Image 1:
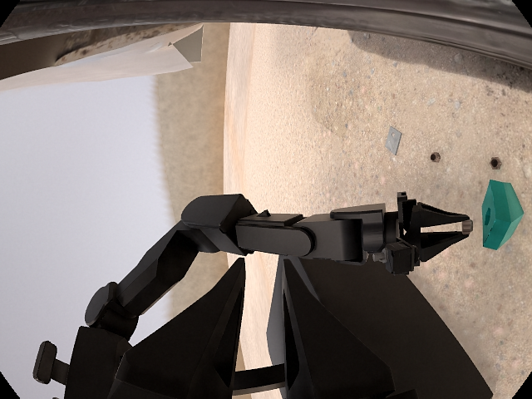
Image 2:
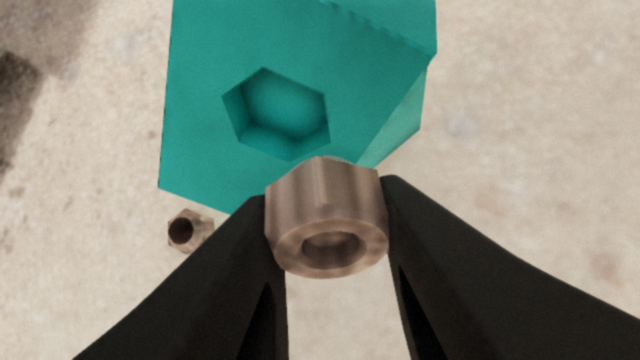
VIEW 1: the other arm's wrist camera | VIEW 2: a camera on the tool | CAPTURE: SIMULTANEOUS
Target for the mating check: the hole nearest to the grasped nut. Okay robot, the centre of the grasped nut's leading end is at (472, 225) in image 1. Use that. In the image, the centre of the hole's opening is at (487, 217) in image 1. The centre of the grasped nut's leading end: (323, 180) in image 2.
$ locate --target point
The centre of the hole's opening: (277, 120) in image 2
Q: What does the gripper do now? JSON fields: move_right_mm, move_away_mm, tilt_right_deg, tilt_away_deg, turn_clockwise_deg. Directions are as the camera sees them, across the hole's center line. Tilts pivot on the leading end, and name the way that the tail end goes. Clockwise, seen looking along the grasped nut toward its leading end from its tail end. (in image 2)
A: {"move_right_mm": -12.9, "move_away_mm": 7.8, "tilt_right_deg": -14, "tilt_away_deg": 5, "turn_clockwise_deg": 0}
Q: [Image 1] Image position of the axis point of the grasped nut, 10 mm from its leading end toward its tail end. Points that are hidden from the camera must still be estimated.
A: (465, 226)
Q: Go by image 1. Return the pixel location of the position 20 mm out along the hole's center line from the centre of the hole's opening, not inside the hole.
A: (475, 214)
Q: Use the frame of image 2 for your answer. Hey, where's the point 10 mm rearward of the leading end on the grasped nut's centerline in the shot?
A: (328, 223)
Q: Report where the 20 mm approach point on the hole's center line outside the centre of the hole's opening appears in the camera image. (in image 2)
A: (252, 183)
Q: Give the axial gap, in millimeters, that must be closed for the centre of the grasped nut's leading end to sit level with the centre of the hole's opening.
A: 20.1 mm
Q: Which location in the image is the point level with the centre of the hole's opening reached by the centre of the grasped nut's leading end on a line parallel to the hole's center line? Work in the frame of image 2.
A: (339, 113)
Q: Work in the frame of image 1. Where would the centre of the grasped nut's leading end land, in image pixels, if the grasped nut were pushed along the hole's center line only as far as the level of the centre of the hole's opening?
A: (485, 228)
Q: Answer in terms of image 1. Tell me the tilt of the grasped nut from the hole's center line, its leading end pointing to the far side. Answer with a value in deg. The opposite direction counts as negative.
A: -5
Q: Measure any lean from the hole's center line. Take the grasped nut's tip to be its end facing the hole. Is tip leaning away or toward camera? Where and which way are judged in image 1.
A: toward
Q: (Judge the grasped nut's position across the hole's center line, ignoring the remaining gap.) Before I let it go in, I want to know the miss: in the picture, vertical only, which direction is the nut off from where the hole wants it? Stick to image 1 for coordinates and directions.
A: Down
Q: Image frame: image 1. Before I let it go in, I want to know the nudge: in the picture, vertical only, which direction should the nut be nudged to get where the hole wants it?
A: Up
